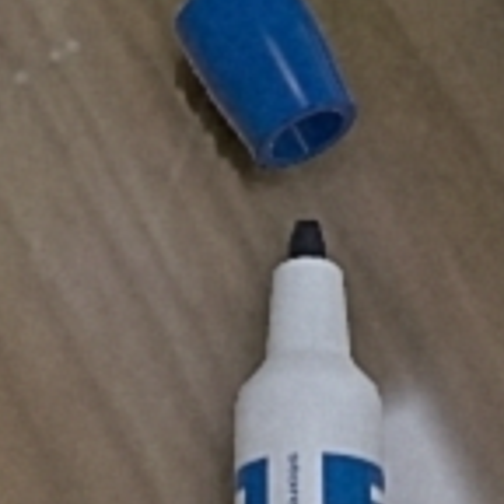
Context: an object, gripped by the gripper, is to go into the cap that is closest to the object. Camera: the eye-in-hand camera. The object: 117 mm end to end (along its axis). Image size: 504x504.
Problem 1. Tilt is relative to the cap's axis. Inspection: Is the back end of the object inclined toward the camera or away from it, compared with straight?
The back end is inclined 11° toward the camera.
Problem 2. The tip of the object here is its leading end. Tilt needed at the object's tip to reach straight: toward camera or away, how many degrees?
Toward, 11°
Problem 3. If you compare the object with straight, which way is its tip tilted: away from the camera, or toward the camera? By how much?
Away from the camera, 11 degrees
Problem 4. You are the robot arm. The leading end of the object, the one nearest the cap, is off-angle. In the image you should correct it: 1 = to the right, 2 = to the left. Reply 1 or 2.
2
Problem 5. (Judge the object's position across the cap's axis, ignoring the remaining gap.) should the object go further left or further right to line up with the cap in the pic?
further right
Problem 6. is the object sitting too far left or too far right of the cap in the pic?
too far left
